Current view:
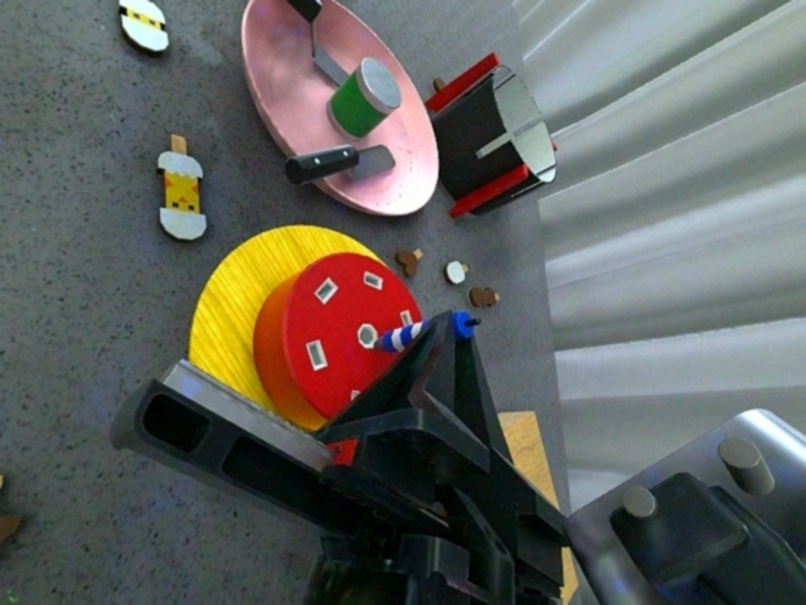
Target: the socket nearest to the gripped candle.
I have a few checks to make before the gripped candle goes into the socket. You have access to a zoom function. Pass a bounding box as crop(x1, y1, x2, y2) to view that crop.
crop(310, 280, 440, 410)
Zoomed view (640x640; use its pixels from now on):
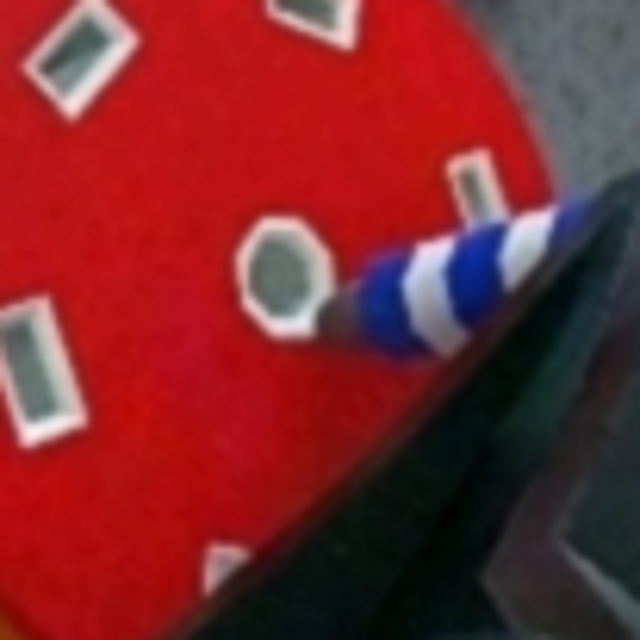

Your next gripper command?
Move the gripped candle 0.66 cm up in the image and 0.30 cm away from the camera. Then guide it straight in.
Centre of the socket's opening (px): (287, 278)
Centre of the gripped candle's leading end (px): (331, 325)
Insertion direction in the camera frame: [-0.69, 0.25, 0.68]
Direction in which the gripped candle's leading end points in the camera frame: [-0.70, 0.24, 0.68]
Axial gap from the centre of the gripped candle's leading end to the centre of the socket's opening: 0.87 cm
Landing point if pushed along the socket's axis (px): (283, 337)
